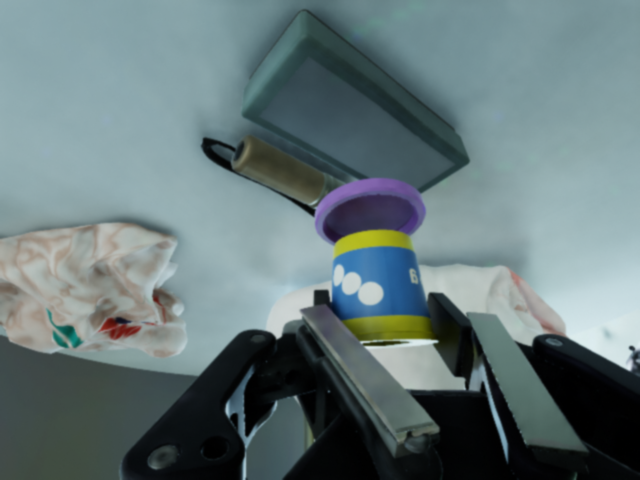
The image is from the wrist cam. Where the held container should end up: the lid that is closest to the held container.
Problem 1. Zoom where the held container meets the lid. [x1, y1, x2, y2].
[230, 140, 480, 390]
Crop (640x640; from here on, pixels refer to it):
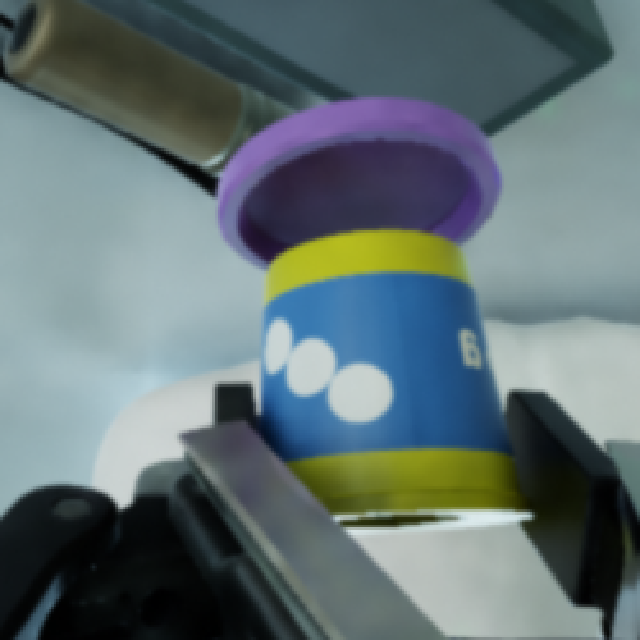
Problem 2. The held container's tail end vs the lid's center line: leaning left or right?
left
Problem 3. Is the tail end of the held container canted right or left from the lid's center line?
left
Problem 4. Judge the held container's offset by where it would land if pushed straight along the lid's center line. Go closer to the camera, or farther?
Closer.
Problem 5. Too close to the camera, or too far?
Too far.
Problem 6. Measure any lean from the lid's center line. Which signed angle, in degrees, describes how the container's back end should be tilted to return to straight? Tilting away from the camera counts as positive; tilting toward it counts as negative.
-10°
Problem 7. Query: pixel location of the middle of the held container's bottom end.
x=363, y=266
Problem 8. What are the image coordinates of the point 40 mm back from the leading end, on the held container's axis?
x=383, y=482
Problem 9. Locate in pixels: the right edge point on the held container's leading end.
x=466, y=257
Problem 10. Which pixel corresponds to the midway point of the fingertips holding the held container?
x=373, y=429
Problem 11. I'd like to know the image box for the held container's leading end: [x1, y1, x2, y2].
[264, 228, 466, 298]
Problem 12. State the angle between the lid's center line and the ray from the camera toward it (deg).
57°
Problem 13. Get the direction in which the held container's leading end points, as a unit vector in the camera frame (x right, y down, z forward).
[-0.03, -0.93, 0.36]
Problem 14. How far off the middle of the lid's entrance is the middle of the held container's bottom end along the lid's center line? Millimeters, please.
4.8 mm
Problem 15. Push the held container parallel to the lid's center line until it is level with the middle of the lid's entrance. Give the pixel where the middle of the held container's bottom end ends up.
x=360, y=245
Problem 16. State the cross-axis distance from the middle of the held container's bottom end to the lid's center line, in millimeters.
10.8 mm
